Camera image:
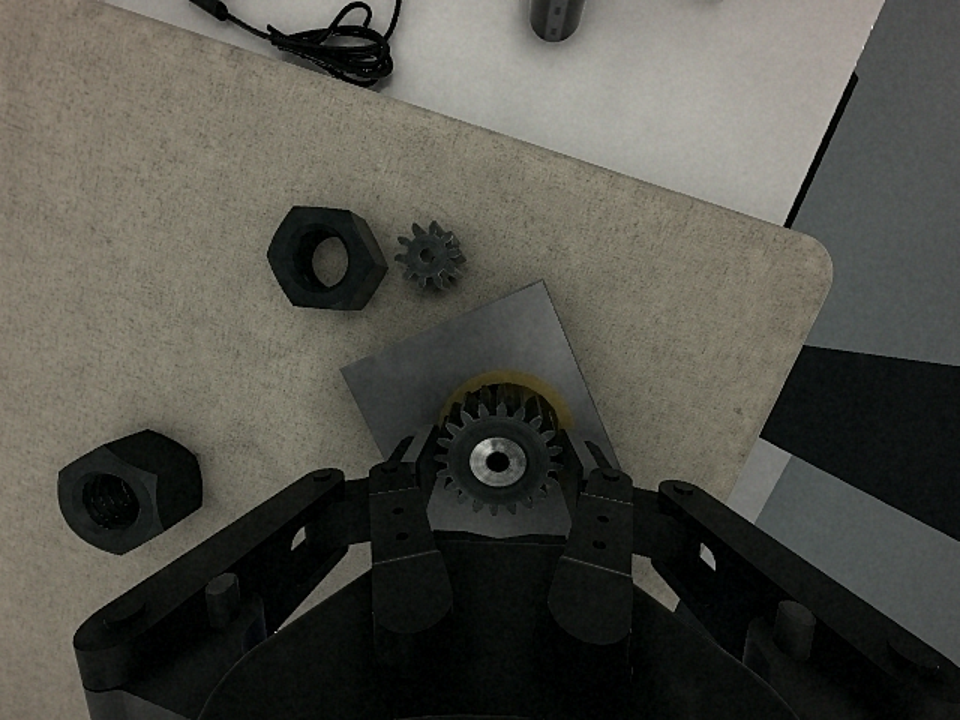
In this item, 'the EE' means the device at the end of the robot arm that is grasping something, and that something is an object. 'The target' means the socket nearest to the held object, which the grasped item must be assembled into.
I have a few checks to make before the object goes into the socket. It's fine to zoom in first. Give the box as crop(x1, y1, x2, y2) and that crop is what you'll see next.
crop(380, 300, 620, 540)
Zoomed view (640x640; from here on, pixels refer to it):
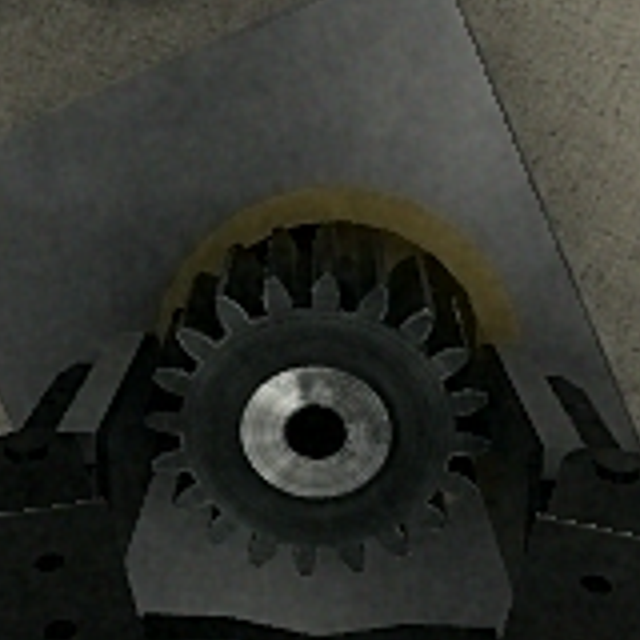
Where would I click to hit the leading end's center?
(317, 364)
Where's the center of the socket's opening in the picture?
(335, 368)
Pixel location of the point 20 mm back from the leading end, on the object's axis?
(315, 433)
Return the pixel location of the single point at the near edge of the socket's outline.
(337, 220)
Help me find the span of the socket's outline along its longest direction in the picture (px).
300 px
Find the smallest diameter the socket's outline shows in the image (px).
284 px
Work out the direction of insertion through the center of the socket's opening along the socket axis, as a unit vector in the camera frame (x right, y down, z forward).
[0.06, -0.15, 0.99]
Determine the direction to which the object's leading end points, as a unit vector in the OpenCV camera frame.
[0.06, -0.29, 0.95]
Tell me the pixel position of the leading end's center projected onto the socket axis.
(335, 378)
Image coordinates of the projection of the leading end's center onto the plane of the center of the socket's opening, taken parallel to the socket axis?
(317, 355)
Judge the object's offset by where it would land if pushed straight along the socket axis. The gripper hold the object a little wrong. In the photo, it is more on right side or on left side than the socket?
Left side
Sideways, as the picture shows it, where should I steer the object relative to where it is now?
Further right
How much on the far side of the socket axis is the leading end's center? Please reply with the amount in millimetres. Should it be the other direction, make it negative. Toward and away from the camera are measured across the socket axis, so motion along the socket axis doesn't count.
-2
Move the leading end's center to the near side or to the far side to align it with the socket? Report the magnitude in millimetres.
far side, 2 mm
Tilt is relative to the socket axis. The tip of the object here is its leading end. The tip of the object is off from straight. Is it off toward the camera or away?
toward
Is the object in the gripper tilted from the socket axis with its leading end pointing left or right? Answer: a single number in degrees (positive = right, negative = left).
0
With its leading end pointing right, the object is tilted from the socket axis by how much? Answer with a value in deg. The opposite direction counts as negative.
0
